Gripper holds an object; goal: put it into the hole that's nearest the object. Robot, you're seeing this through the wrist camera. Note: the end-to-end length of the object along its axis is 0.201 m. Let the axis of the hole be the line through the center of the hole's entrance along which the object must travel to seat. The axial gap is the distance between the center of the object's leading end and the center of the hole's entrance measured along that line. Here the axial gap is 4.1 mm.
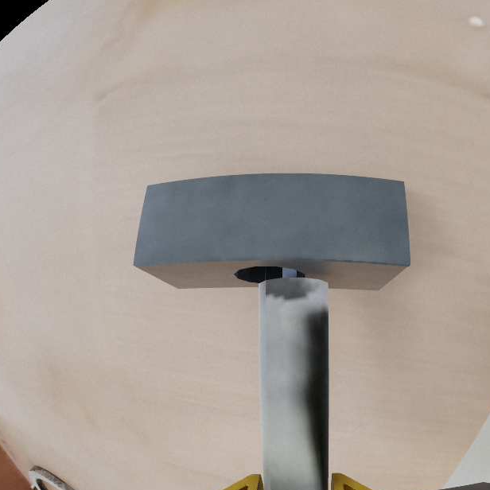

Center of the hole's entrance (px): (269,276)
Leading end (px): (293,284)
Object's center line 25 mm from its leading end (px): (292,348)
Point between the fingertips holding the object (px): (296,477)
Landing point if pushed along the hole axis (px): (293,273)
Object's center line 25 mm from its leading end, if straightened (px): (291,348)
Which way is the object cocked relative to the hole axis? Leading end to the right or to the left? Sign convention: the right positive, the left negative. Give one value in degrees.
-1
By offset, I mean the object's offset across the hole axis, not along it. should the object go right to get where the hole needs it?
no
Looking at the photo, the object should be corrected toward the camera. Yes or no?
No
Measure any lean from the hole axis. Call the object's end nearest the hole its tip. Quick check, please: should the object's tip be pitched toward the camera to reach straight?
No
